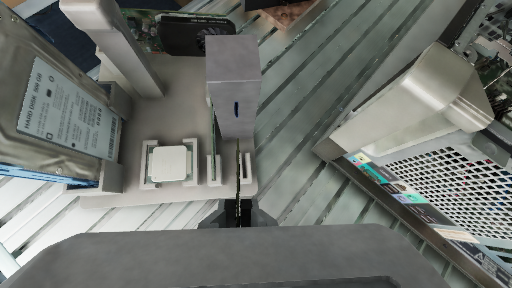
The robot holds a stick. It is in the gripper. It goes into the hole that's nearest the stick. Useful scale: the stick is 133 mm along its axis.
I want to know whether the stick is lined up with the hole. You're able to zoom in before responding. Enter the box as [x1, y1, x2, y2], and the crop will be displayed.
[160, 98, 350, 288]
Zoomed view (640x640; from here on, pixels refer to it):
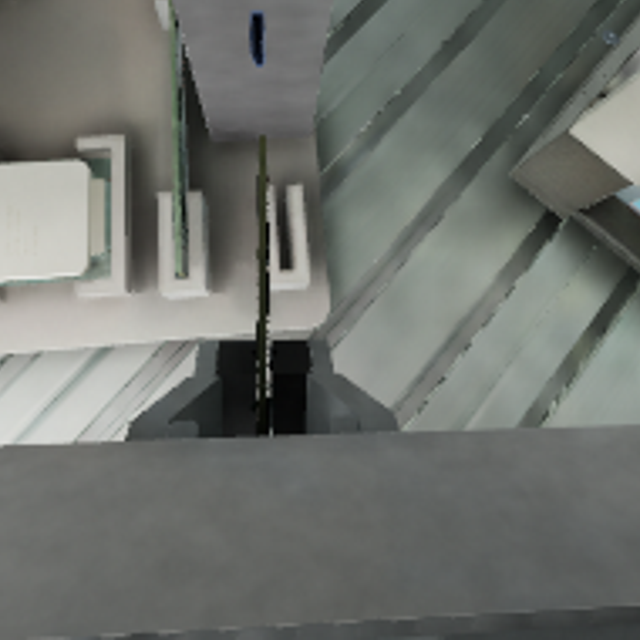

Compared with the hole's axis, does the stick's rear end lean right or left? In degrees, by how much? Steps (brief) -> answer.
Leading end at (263, 153)
50 mm back along its center line: (262, 351)
If it were straight, that would be at (277, 350)
The difference has a component of 14.6 px left
At about 4.15 px/mm, that's 14.6 / 4.15 = 3.5 mm
Its rear end leans asin(3.5 / 50) = 4° that way, so its leading end points right
So: 4° left

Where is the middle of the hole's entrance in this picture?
(257, 41)

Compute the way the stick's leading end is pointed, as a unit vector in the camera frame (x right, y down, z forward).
[-0.02, -0.96, 0.28]

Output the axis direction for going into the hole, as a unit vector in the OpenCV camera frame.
[-0.09, -0.95, 0.28]

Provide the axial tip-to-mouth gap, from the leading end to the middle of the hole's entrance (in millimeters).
33.2

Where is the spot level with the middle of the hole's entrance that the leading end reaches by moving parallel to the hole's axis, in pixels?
(255, 39)
